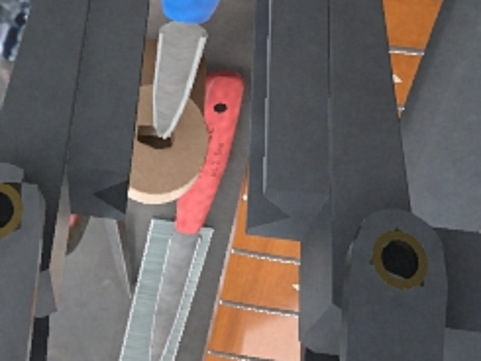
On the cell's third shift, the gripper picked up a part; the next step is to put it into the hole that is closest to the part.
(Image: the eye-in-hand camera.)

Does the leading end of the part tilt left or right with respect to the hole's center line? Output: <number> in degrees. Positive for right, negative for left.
-1
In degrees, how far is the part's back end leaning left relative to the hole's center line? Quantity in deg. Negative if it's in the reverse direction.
-1
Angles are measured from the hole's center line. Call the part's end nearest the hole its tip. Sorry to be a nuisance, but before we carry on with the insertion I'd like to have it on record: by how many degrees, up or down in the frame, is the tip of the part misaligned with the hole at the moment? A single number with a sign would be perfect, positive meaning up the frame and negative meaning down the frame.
-3°
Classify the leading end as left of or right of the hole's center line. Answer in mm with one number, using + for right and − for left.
2.1
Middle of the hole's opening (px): [155, 137]
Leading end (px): [162, 136]
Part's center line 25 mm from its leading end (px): [166, 115]
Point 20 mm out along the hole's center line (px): [157, 125]
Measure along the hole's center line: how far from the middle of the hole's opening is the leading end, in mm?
Unclear from nearly end-on: probably 0 to 24 mm. A side view would settle it.
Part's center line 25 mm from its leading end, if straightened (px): [165, 119]
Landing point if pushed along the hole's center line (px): [162, 138]
